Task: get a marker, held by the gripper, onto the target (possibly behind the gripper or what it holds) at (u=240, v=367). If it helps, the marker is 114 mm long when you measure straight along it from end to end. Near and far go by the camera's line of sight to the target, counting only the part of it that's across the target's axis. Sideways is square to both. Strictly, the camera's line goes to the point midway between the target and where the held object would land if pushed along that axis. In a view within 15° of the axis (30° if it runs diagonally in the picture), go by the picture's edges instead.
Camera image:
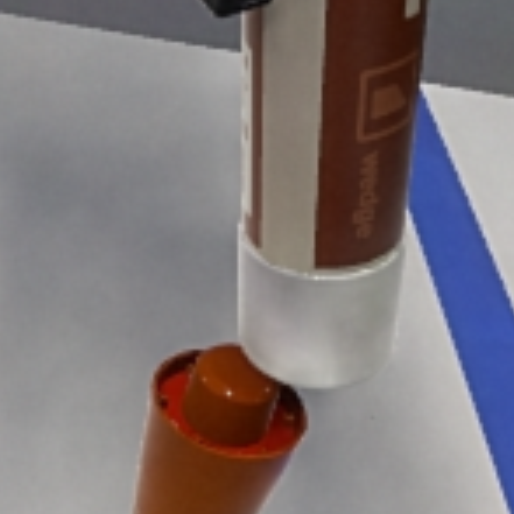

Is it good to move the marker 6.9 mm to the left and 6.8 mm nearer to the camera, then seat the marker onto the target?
Not yet. Tilt the marker's rear end 13° to the right and 7° further from the camera, pivoting on its leading end. Then make that move, and guide it straight on.

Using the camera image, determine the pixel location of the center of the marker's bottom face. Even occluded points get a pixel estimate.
(315, 338)

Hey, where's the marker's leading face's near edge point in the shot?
(301, 389)

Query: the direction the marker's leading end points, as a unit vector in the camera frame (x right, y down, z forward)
[0.14, 0.80, 0.59]

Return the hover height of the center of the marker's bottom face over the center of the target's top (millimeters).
2.7

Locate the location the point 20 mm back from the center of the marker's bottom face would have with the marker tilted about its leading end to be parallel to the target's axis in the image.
(369, 200)

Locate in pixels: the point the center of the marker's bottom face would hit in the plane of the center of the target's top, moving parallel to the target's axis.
(309, 355)
